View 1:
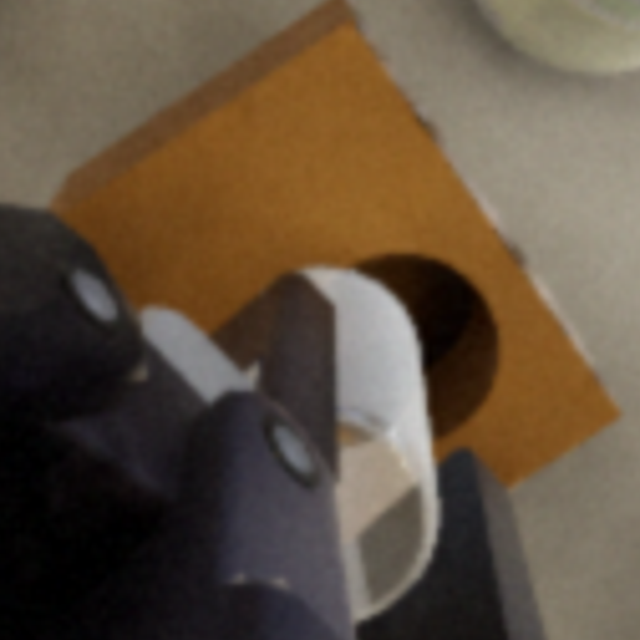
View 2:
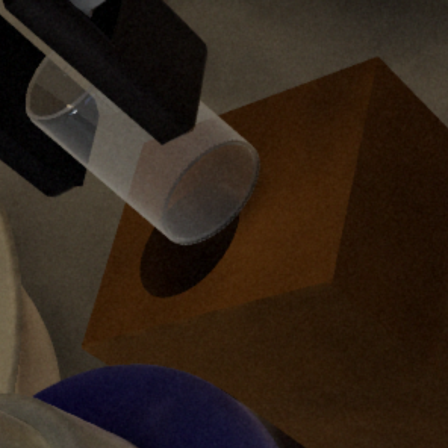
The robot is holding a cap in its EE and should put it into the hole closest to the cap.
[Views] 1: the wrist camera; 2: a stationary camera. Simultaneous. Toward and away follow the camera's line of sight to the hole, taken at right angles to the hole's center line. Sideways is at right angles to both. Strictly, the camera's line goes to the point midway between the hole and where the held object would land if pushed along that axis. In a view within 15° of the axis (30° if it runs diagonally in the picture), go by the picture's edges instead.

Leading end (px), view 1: [325, 359]
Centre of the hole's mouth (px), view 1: [400, 350]
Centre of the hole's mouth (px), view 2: [188, 239]
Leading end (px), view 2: [210, 191]
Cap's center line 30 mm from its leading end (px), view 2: [97, 93]
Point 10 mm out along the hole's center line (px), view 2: [151, 210]
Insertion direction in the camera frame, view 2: [0.58, 0.49, 0.66]
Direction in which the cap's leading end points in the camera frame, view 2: [0.55, 0.50, 0.67]
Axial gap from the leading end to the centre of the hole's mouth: 2.2 mm
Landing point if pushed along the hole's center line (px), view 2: [218, 198]
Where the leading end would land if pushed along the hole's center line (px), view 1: [324, 351]
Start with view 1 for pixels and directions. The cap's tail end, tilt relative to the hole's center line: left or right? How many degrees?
Left, 1 deg
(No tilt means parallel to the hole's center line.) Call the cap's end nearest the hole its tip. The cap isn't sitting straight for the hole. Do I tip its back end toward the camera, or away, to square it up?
Away
